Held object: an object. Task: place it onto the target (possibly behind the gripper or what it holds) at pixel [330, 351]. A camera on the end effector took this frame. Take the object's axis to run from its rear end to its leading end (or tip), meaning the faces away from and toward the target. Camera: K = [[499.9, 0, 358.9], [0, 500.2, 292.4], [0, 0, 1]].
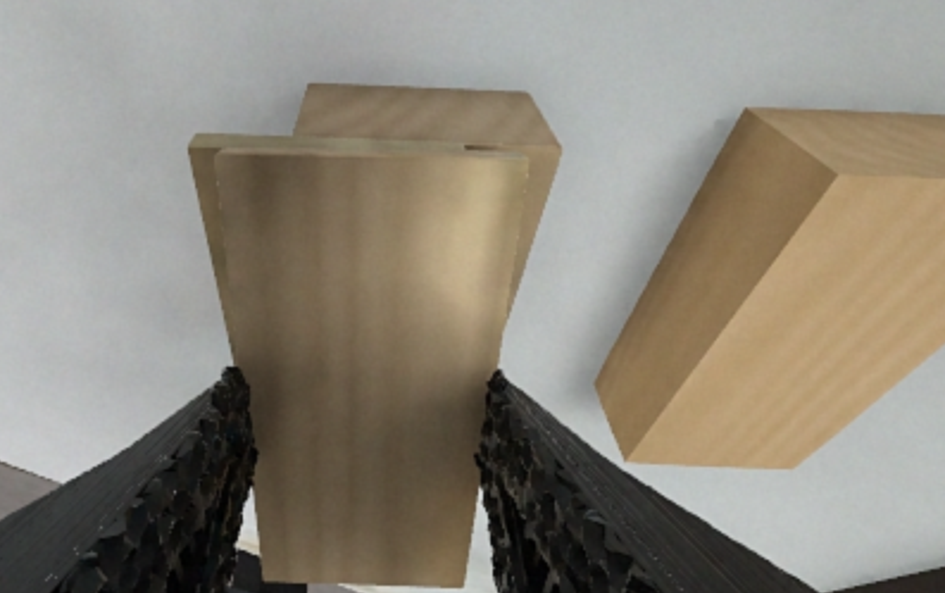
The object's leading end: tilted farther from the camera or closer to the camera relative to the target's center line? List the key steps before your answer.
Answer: If it were straight, the object would be seen about 54° from end-on
It's seen about 38° from end-on
Its rear end leans 54 - 38 = 16° closer to the camera, so its leading end points farther from the camera
Answer: Farther
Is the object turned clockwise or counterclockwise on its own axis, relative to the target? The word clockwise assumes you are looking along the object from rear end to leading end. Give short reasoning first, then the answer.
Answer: Across its leading end, its midline runs from x=249, y=396 to x=484, y=403
Matched to the target, that would run from x=249, y=393 to x=484, y=405
So it's rolled about 2° counterclockwise
Answer: Counterclockwise
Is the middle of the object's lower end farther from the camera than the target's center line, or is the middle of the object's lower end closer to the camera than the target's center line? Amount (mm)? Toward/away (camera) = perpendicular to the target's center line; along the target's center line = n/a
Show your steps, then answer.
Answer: Leading end at x=366, y=399, target at x=330, y=351
Gap along the axis ≈ 15.9 mm
Pushed straight on, it lands at x=367, y=341
Its miss has a component of 12.3 px closer to the camera
Scale that way ≈ 2.94 px/mm
Offset = 12.3 / 2.94 = 4.2 mm
Answer: Closer, 4.2 mm
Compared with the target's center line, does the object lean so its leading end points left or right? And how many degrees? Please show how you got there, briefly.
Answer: Leading end at x=366, y=399
10 mm back along its center line: x=365, y=433
If it were straight, that would be at x=365, y=443
The difference has a component of 1.0 px left
At about 5.38 px/mm, that's 1.0 / 5.38 = 0.2 mm
Its rear end leans asin(0.2 / 10) = 1° that way, so its leading end points right
Answer: Right, 1 degree
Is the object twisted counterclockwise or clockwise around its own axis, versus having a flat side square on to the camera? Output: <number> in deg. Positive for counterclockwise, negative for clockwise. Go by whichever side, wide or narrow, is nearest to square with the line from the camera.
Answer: 1
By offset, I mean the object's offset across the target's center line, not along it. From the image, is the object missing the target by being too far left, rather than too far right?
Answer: No
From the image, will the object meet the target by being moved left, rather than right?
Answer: Yes
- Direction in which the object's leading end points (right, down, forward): [0.03, -0.43, 0.90]
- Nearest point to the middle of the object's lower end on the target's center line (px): x=324, y=409
